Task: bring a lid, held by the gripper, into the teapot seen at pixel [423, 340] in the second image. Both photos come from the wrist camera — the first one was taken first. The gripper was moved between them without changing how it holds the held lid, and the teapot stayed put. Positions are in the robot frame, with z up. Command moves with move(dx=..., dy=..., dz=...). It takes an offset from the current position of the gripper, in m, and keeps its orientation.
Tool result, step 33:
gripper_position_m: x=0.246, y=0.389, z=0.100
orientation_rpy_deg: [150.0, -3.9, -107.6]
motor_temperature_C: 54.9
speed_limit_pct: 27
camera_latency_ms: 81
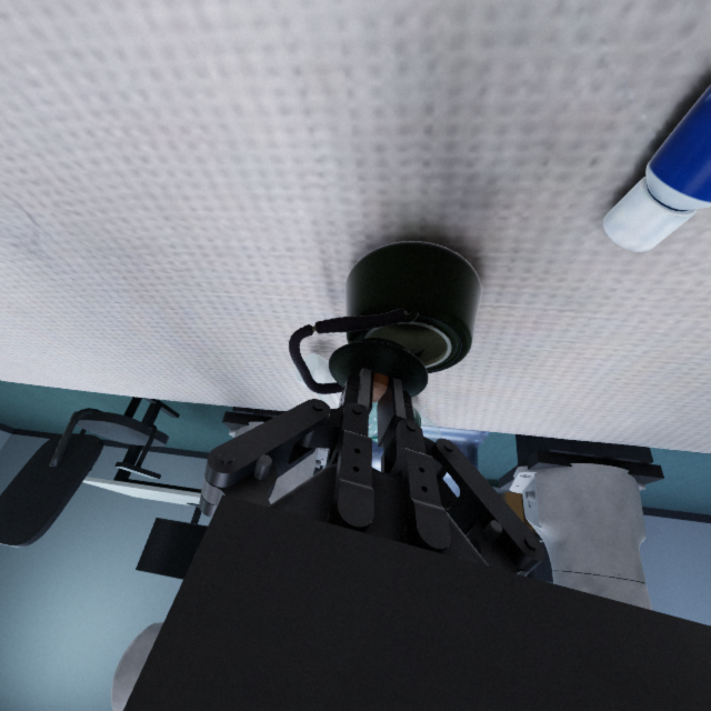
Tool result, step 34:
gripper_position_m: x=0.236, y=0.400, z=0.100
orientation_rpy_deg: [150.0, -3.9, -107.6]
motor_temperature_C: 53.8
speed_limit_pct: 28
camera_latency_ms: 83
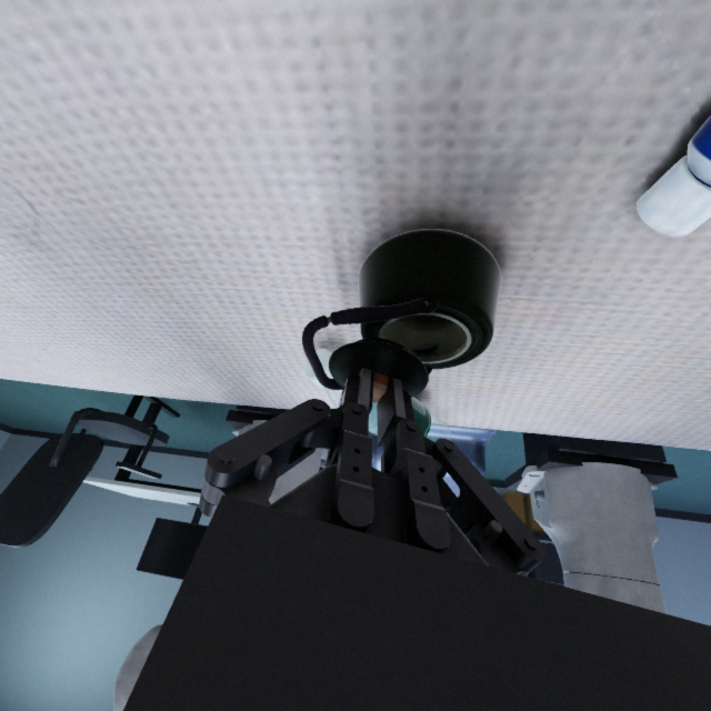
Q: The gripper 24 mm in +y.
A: move(dx=0.000, dy=0.024, dz=0.000)

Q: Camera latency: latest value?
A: 83 ms
